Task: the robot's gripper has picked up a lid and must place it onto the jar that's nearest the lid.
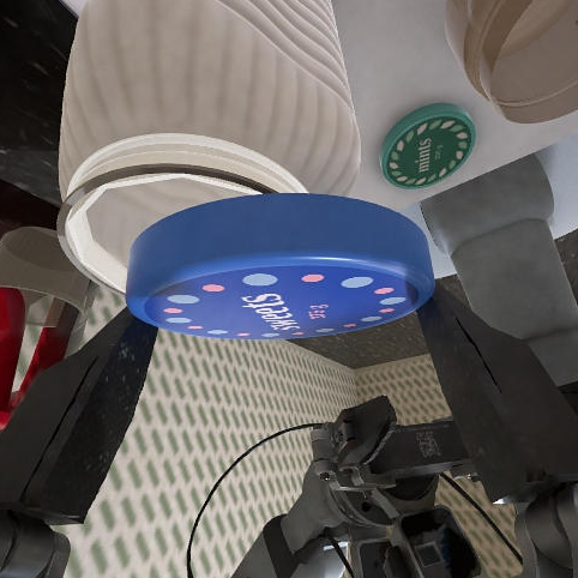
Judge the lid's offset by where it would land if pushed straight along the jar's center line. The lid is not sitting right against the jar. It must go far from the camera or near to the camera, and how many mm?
Far from the camera, by 11.5 mm.
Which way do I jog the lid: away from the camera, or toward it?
away
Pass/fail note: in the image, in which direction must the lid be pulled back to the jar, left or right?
Left
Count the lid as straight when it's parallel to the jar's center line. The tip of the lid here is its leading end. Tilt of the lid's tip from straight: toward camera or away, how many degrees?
Toward, 10°
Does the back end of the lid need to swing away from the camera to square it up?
No
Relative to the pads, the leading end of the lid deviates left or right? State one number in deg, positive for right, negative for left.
0
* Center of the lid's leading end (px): (283, 276)
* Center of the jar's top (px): (204, 266)
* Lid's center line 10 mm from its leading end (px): (284, 306)
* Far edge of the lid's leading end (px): (269, 311)
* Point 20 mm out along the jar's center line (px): (199, 318)
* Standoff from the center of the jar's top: 10.1 mm
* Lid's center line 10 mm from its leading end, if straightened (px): (284, 304)
